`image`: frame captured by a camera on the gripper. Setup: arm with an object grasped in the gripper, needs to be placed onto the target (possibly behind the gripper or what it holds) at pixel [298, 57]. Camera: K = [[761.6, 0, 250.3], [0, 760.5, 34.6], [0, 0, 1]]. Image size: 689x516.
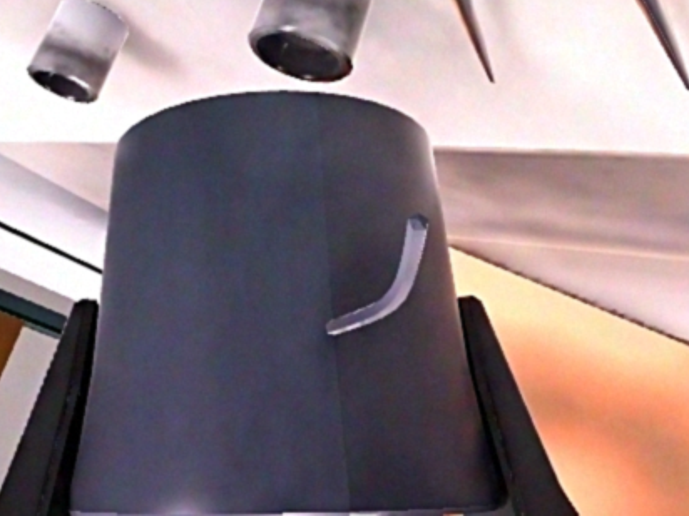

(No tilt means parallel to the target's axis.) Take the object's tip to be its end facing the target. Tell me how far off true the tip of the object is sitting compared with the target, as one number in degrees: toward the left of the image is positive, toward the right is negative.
19°

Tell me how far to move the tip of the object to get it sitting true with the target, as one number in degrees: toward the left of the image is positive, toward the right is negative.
-19°

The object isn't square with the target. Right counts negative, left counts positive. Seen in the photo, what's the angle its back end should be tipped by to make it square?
19°

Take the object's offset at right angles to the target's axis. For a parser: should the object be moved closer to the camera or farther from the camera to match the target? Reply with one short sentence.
It should be moved closer to the camera.

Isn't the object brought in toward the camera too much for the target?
No

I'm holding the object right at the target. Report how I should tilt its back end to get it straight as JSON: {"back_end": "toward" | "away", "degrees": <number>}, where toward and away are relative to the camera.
{"back_end": "away", "degrees": 5}

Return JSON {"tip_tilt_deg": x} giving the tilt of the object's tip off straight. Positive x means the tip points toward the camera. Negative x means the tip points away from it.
{"tip_tilt_deg": -5}
